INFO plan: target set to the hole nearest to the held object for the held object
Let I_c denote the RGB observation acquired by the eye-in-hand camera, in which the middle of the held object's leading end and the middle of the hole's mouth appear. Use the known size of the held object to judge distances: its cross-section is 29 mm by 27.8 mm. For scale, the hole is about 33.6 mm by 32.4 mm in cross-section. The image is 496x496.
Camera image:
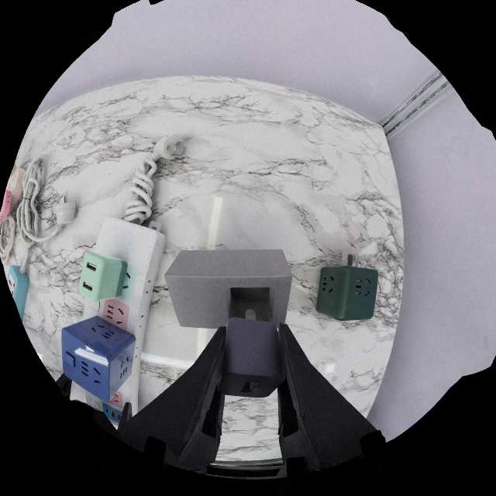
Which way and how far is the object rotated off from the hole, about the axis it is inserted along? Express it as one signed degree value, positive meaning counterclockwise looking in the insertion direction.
-15°
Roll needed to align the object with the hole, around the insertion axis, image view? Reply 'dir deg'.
ccw 15
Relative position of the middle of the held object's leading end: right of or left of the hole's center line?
Left
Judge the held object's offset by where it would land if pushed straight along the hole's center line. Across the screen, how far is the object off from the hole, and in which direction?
1.8 mm to the left
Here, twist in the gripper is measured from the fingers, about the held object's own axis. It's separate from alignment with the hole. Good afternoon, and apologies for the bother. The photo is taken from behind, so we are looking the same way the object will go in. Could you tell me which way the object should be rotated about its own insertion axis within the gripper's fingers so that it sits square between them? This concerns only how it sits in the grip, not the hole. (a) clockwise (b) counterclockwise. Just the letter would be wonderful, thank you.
b
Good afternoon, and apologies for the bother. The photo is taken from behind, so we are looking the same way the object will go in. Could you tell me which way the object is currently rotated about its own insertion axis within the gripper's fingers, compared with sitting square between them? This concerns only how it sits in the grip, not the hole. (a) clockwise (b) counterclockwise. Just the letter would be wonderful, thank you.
a
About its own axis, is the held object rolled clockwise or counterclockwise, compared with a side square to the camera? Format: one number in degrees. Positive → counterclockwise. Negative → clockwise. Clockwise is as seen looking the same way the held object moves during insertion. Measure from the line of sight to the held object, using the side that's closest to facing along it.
-14
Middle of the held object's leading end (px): [247, 316]
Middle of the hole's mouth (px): [250, 306]
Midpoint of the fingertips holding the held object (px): [249, 334]
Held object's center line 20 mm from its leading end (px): [248, 341]
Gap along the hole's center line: 8.9 mm
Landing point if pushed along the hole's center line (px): [247, 307]
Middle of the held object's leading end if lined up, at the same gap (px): [250, 316]
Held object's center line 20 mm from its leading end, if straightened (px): [248, 341]
